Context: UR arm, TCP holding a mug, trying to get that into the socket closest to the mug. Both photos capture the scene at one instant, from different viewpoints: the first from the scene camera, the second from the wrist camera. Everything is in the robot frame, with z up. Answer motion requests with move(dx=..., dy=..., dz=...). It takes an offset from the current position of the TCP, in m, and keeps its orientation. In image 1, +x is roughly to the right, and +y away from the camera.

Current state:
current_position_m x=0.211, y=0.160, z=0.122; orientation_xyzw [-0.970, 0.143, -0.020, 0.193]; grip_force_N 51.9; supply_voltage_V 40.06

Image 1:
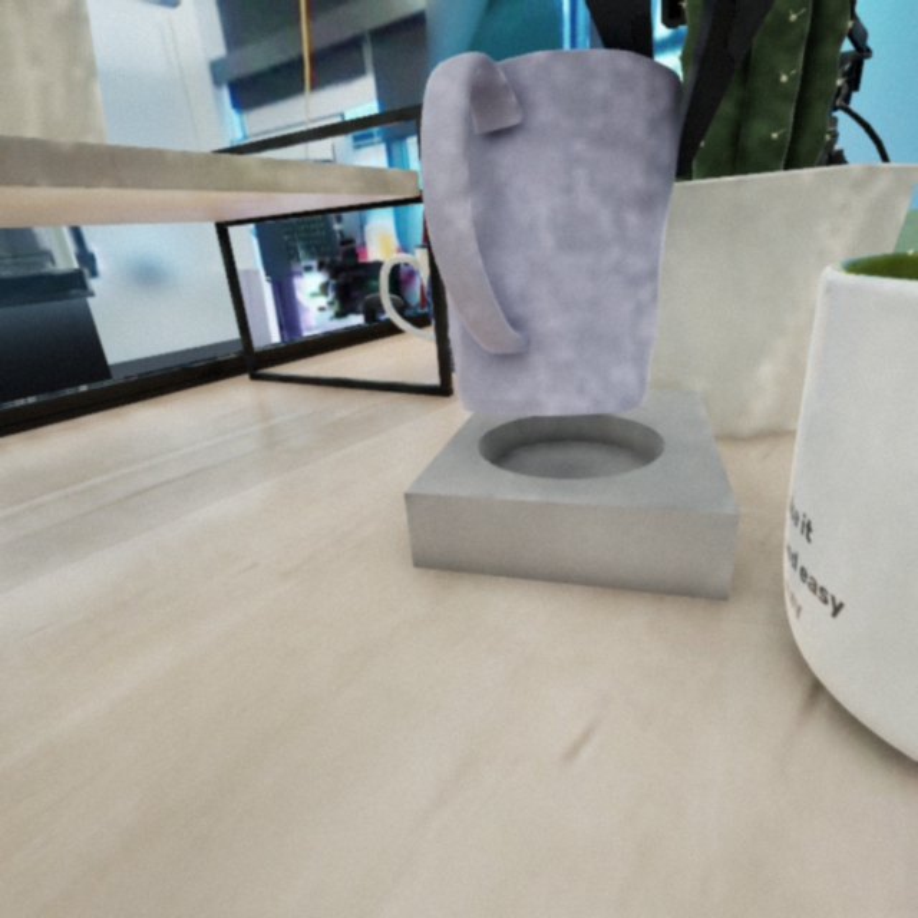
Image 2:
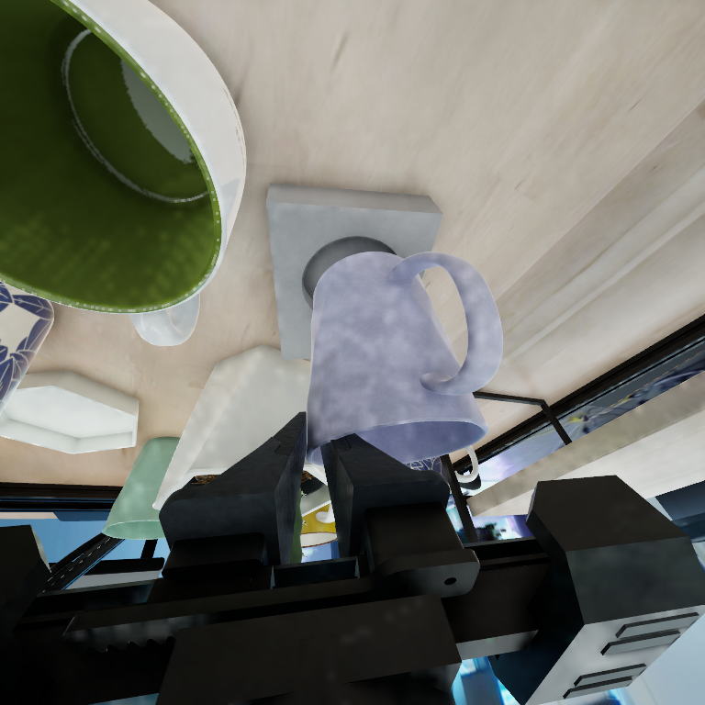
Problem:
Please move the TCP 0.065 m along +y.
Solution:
move(dx=0.000, dy=0.065, dz=0.000)
